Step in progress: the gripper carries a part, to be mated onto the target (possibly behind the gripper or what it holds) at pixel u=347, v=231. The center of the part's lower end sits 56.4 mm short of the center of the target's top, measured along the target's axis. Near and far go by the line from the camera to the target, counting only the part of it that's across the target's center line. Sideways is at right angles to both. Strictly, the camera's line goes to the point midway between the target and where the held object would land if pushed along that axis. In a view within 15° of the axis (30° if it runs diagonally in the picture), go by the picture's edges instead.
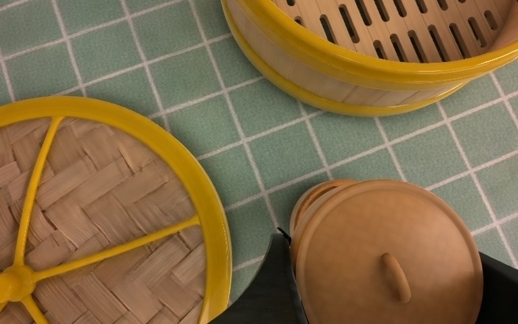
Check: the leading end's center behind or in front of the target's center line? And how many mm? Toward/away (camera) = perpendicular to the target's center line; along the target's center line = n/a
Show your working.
Leading end at (368, 261), target at (347, 231)
Gap along the axis ≈ 56.4 mm
Pushed straight on, it lands at (329, 240)
Its miss has a component of 12.8 px toward the viewer
Scale that way ≈ 1.74 px/mm
Offset = 12.8 / 1.74 = 7.4 mm
=> in front, 7.4 mm
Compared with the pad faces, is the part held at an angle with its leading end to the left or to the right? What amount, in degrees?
0 degrees
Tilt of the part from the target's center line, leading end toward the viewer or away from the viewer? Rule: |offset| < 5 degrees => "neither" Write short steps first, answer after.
If it were straight, the part would be seen about 24° from end-on
It's seen about 23° from end-on
Its rear end leans 24 - 23 = 1° toward the viewer, so its leading end points away from the viewer
=> neither
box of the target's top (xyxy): [297, 181, 396, 283]
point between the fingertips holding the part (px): (356, 251)
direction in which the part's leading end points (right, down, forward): [0.00, 0.12, 0.99]
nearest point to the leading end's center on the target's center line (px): (394, 248)
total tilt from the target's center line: 1 degree
